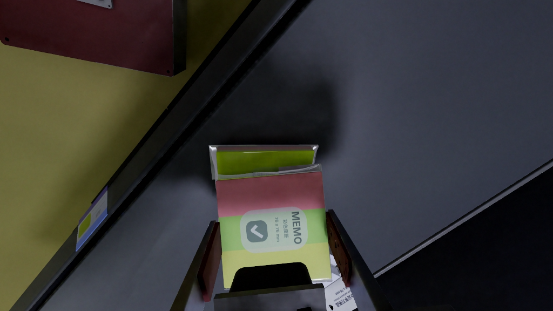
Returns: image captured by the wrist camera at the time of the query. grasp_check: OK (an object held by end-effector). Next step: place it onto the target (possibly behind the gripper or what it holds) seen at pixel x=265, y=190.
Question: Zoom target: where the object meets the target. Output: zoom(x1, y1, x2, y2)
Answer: zoom(170, 91, 390, 311)
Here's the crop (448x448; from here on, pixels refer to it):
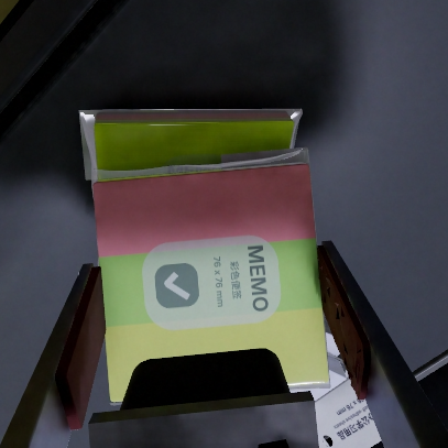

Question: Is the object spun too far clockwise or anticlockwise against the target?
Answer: anticlockwise

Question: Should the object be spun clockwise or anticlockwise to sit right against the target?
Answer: clockwise

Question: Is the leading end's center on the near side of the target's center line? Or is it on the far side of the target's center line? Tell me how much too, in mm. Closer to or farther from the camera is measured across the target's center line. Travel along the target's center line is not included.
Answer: 11.0 mm to the far side

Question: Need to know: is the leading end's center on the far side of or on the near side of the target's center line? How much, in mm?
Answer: 11.0 mm to the far side

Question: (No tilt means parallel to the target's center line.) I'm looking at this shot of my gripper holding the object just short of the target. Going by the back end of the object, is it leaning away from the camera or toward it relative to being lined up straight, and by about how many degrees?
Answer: Toward the camera, 31.9°

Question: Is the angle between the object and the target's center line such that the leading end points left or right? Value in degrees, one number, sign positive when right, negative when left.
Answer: 4.6

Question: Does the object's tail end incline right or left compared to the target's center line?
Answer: Left

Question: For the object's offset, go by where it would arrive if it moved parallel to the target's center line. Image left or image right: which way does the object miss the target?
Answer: Image right

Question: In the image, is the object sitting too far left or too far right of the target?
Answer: Right

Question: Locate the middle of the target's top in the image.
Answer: [194, 202]

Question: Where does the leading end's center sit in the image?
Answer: [212, 274]

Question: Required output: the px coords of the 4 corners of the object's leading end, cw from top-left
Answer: [98, 165], [306, 147], [328, 385], [117, 404]

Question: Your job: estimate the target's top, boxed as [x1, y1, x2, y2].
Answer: [90, 120, 297, 275]

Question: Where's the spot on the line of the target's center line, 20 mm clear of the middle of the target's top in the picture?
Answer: [200, 235]

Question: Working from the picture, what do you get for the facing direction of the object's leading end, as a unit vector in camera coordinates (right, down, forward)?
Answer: [0.00, 0.02, 1.00]

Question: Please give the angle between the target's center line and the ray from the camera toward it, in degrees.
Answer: 39.7

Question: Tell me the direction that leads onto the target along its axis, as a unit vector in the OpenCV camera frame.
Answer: [-0.17, -0.49, 0.86]

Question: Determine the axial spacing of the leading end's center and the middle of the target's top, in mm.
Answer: 30.0

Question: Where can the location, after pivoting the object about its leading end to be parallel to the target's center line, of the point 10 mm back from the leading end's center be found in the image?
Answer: [217, 296]
